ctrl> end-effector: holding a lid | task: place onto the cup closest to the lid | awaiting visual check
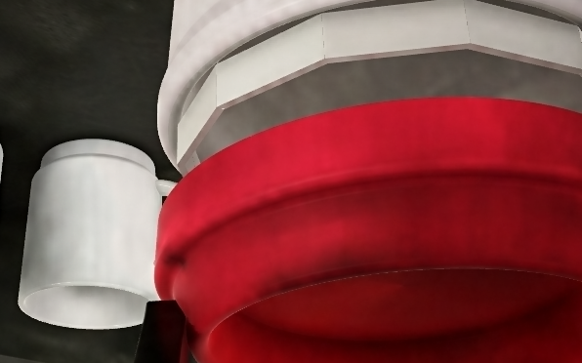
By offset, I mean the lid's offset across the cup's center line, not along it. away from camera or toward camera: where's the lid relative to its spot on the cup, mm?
away from camera, 4.9 mm
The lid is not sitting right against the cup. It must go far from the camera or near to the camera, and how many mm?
Near to the camera, by 4.9 mm.
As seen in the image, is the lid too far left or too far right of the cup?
Too far left
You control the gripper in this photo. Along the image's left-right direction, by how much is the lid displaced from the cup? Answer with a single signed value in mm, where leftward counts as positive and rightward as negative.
+0.7 mm
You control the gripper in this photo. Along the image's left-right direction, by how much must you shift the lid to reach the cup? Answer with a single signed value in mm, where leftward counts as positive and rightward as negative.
-0.7 mm
